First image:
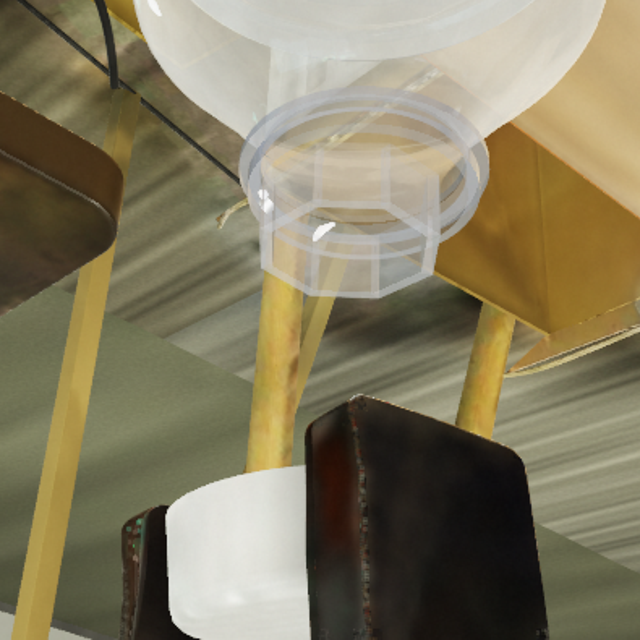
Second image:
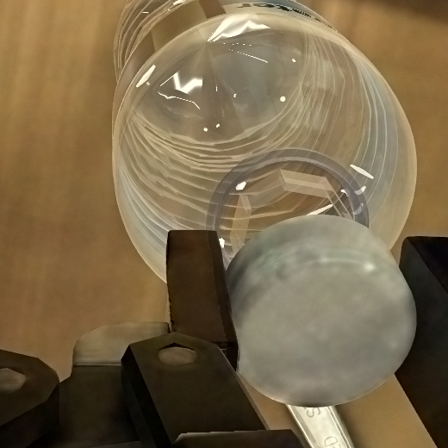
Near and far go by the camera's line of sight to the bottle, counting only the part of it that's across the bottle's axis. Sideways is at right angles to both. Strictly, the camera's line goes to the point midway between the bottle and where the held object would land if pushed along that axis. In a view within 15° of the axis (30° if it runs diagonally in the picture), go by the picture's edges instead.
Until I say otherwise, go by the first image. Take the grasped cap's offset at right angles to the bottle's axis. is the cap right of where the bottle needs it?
no

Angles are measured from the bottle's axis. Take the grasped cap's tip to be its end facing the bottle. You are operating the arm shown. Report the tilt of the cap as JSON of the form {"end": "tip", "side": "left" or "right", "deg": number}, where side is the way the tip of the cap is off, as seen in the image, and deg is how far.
{"end": "tip", "side": "left", "deg": 10}

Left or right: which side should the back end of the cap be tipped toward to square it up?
Left

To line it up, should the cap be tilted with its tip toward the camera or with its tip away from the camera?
Tilt it 5° with its tip away from the camera.

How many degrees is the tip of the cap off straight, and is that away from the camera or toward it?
5°, toward the camera

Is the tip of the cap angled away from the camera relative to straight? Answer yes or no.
no
